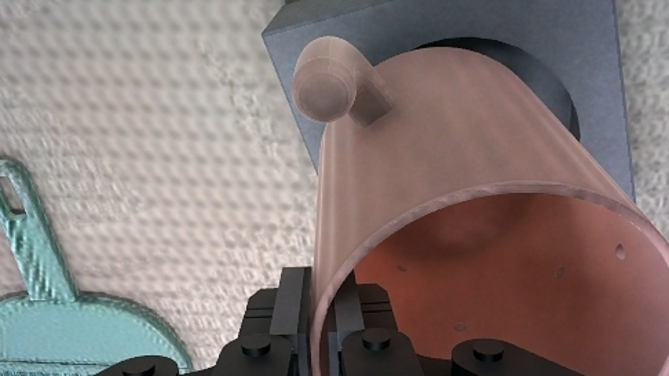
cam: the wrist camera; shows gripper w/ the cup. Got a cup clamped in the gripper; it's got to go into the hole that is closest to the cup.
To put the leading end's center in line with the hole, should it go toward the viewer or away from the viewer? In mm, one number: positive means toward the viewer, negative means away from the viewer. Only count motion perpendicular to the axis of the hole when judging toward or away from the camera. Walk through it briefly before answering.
Leading end at (432, 159), hole at (462, 149)
Gap along the axis ≈ 8.9 mm
Pushed straight in, it lands at (433, 146)
Its miss has a component of 1.7 px toward the viewer
Scale that way ≈ 2.63 px/mm
Offset = 1.7 / 2.63 = 0.6 mm
Answer: -0.6
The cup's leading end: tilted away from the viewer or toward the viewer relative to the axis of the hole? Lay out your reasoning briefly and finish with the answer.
Leading end at (432, 159)
50 mm back along its center line: (459, 237)
If it were straight, that would be at (422, 248)
The difference has a component of 11.3 px toward the viewer
At about 3.02 px/mm, that's 11.3 / 3.02 = 3.7 mm
Its tail end leans asin(3.7 / 50) = 4° that way, so its leading end points away from the viewer
Answer: Away
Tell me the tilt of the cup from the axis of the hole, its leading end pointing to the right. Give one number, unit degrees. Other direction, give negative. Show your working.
Leading end at (432, 159)
50 mm back along its center line: (459, 237)
If it were straight, that would be at (422, 248)
The difference has a component of 35.6 px to the right
At about 3.74 px/mm, that's 35.6 / 3.74 = 9.5 mm
Its tail end leans asin(9.5 / 50) = 11° that way, so its leading end points to the left
Answer: -11
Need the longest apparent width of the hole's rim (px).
230 px
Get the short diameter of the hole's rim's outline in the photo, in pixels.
203 px
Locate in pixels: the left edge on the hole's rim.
(350, 143)
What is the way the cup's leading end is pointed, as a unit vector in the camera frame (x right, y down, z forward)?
[-0.06, -0.53, 0.85]
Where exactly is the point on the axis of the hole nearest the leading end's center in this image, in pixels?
(462, 162)
